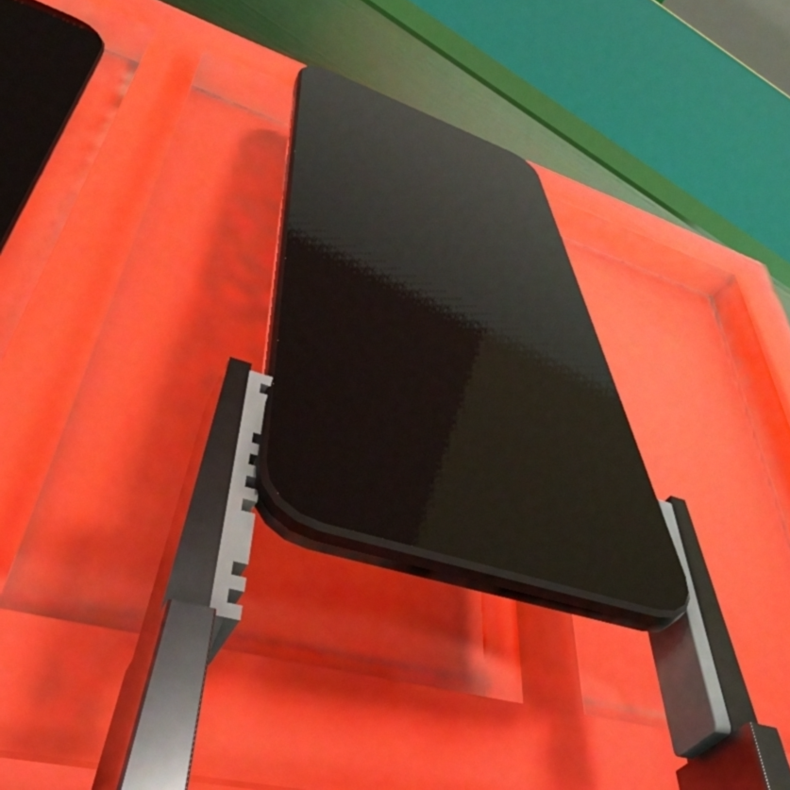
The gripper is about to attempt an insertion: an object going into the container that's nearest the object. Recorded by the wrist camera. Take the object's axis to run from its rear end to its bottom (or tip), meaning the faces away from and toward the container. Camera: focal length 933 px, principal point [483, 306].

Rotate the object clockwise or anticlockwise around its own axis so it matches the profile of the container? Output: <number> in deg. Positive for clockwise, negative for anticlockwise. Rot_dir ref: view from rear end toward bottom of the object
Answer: 0.4

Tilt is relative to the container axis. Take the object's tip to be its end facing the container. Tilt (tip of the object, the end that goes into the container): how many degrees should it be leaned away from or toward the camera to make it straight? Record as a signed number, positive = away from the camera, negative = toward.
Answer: 8.3°

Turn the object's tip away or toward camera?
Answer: away

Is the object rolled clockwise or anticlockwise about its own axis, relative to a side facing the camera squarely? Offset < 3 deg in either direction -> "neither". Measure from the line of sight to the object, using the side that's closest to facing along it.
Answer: Anticlockwise

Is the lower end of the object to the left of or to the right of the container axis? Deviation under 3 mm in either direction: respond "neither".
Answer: Right

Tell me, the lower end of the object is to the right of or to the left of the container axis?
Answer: Right
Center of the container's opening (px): [327, 310]
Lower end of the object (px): [437, 289]
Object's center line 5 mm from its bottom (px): [448, 272]
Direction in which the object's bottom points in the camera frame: [-0.47, 0.75, 0.46]
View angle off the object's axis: 61.7 deg
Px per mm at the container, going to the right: 4.4
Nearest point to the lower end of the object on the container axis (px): [364, 251]
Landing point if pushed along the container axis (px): [398, 345]
